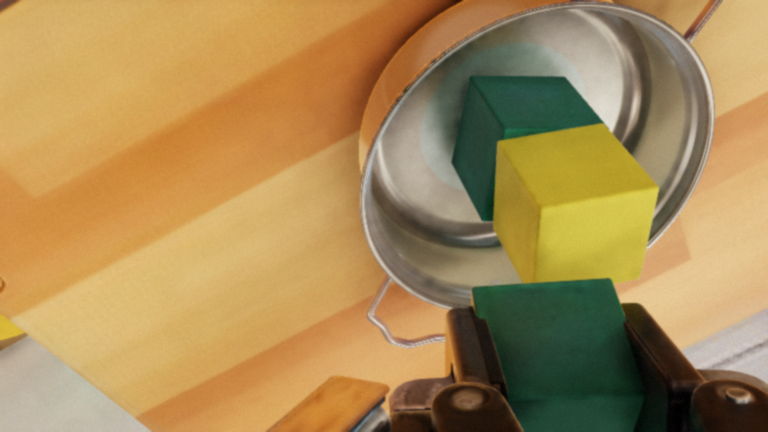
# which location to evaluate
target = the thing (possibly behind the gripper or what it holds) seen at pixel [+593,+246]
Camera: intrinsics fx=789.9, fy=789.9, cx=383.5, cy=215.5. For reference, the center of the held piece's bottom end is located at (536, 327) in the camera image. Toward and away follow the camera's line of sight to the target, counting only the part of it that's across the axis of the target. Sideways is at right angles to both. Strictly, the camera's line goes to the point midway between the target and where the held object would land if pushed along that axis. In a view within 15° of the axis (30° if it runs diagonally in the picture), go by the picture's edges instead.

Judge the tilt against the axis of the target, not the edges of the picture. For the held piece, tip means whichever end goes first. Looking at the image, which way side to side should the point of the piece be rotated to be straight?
Left
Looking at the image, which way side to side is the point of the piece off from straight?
Right
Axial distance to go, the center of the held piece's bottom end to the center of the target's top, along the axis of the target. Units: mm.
17.9 mm
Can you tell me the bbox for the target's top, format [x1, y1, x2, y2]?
[531, 186, 661, 302]
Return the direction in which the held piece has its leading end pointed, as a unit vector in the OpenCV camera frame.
[-0.04, -0.65, 0.76]
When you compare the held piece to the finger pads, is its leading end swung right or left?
Left
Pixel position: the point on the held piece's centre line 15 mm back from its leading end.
(549, 383)
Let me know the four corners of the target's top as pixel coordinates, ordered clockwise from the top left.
(540, 209), (661, 186), (641, 280), (531, 302)
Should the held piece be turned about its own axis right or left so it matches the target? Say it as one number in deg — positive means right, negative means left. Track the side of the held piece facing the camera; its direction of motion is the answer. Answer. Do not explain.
0
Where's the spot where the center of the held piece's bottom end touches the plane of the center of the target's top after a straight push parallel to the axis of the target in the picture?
(507, 273)
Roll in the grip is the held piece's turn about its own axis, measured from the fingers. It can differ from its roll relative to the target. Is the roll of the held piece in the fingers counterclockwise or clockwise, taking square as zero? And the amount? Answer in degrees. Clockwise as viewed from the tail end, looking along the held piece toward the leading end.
2 deg counterclockwise
